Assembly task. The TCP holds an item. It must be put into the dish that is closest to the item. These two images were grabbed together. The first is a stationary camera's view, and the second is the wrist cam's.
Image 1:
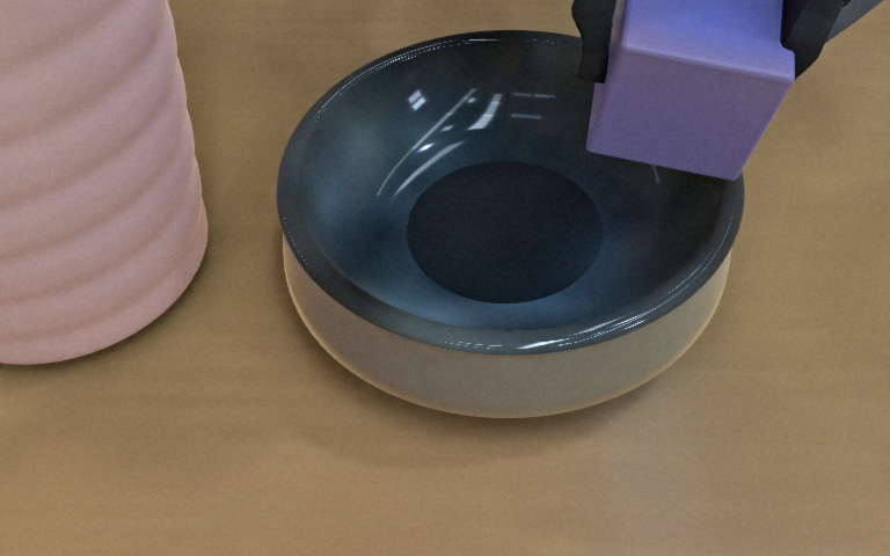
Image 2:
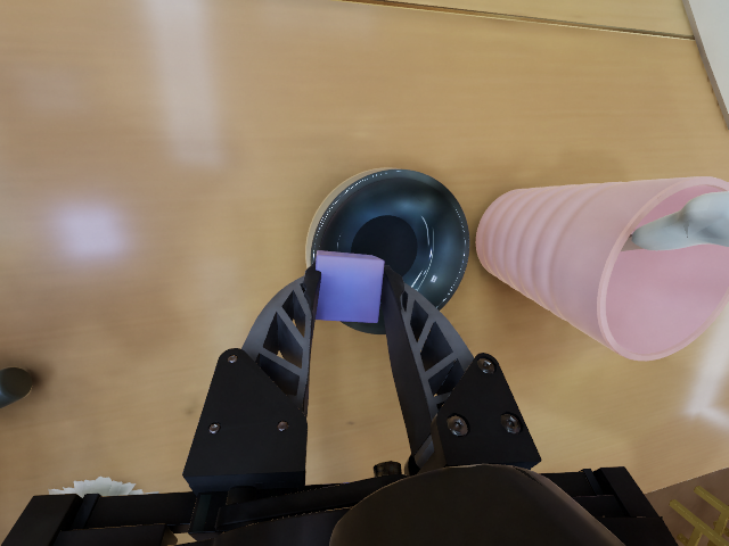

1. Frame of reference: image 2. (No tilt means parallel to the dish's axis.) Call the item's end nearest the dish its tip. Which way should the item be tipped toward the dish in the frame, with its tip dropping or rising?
rising
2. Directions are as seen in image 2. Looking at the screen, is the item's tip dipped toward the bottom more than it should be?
Yes
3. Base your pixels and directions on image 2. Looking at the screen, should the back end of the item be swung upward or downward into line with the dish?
downward
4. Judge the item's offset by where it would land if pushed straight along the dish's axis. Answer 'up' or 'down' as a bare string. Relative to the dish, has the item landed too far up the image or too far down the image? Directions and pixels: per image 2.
down
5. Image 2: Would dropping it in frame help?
No
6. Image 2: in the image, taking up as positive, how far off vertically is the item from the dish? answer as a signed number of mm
-8.2 mm
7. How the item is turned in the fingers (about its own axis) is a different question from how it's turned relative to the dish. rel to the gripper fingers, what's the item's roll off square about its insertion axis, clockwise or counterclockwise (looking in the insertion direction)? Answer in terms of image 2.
clockwise
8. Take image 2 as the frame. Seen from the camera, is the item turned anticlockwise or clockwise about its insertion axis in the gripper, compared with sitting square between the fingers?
Clockwise
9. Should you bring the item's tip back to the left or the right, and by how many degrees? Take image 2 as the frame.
The left, 5.4°
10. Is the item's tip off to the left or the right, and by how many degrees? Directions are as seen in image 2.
The right, 5.4°
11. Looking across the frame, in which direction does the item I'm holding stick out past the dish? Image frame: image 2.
To the left.
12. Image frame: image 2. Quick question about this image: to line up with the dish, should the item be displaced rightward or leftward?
It should be displaced rightward.
